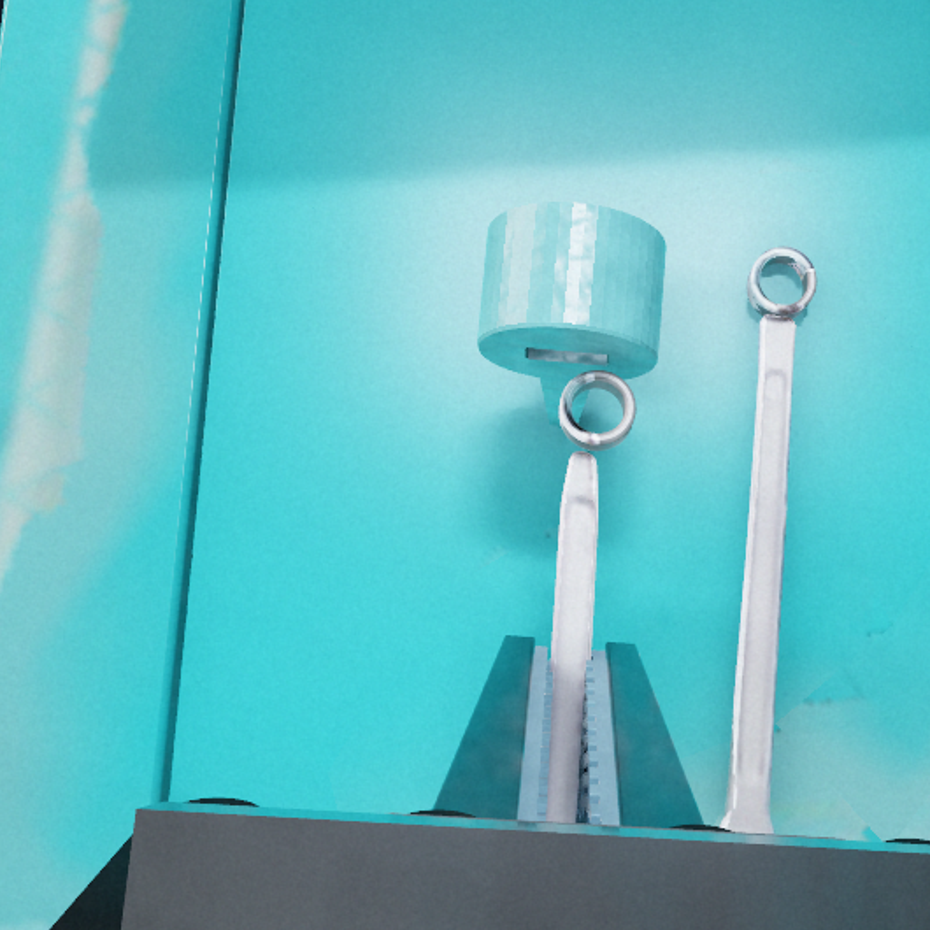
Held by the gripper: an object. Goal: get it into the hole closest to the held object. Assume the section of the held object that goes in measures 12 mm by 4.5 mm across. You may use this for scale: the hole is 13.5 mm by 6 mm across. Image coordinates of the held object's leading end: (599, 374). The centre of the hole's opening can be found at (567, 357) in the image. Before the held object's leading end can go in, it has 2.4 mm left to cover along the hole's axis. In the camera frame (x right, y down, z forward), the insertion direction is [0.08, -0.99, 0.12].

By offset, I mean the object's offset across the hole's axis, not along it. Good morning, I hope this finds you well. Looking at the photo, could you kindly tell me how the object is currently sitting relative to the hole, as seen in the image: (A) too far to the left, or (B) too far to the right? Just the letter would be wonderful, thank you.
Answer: B
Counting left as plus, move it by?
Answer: 5.3 mm
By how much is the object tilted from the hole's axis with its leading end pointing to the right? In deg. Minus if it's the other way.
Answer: -1
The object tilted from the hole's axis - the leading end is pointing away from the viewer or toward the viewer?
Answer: away
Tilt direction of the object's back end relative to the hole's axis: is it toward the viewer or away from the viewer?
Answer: toward
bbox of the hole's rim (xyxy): [524, 347, 610, 366]
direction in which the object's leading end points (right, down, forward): [0.06, -0.98, 0.19]
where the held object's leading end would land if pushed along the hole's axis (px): (600, 359)
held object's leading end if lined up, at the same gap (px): (566, 371)
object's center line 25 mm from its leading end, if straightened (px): (587, 529)
